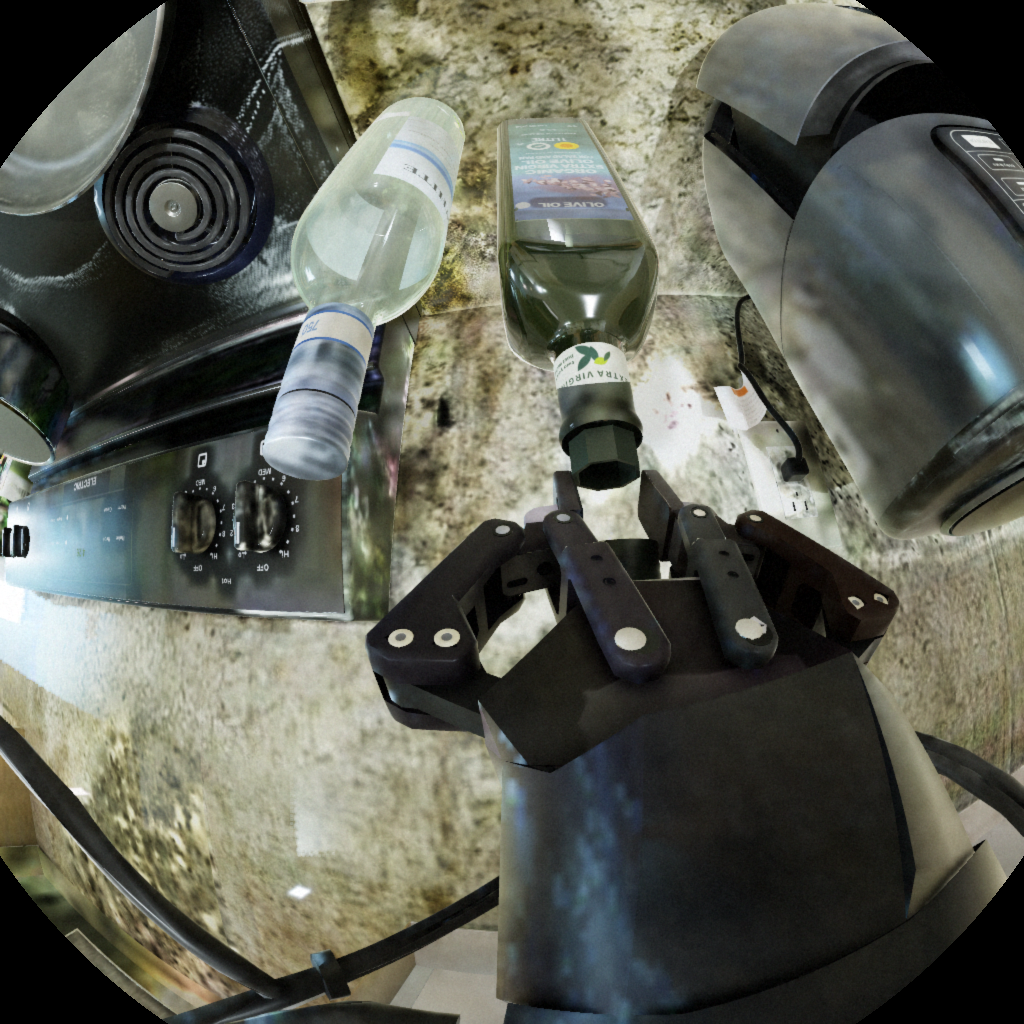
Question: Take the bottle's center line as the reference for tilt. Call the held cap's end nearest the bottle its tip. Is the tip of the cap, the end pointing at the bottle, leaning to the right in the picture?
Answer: Yes
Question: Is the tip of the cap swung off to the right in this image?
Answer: Yes.
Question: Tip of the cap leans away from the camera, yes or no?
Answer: No
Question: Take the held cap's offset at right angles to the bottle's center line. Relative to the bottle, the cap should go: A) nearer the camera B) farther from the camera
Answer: A
